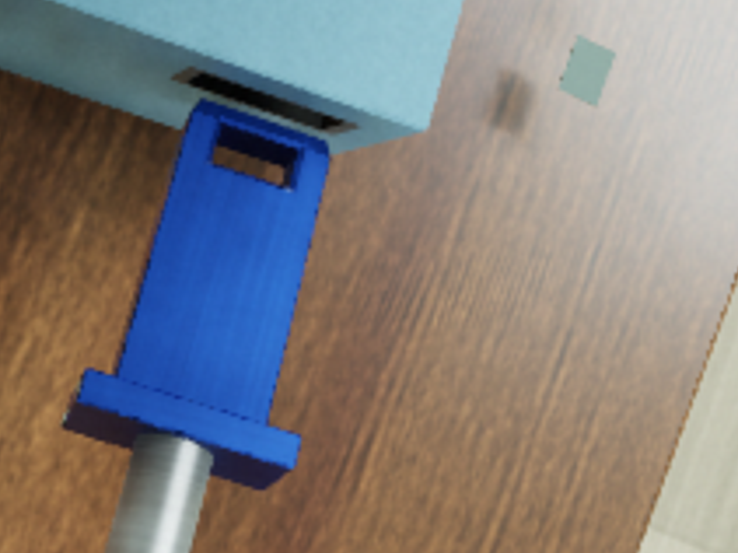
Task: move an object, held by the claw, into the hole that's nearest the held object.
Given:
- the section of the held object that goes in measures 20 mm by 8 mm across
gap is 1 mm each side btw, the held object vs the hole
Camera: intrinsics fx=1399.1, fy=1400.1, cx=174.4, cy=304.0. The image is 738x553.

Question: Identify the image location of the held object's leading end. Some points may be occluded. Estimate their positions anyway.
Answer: (258, 128)

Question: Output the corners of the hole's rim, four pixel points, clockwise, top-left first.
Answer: (184, 82), (203, 72), (346, 122), (321, 130)

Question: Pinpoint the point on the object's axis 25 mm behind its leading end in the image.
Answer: (216, 290)

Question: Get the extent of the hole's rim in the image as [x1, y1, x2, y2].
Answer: [184, 72, 346, 130]

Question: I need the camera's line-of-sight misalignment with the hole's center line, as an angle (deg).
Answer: 78°

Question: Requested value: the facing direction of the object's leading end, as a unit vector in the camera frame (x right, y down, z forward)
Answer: [0.25, -0.89, 0.37]

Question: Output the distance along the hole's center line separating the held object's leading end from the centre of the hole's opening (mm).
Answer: 5.2 mm

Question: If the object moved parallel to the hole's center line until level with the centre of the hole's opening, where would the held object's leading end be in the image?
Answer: (269, 92)

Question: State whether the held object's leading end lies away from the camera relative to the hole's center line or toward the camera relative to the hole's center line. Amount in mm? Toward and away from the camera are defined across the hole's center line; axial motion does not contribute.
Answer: Unclear from this view: somewhere between 13.0 mm toward and 3.0 mm toward. A closer look or another angle would help.

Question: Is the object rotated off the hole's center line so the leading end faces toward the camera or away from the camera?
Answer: away

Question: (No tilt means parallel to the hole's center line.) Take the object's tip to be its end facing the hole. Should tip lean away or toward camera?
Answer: toward

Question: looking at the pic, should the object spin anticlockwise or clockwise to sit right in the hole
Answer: clockwise

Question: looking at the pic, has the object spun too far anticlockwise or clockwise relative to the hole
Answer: anticlockwise
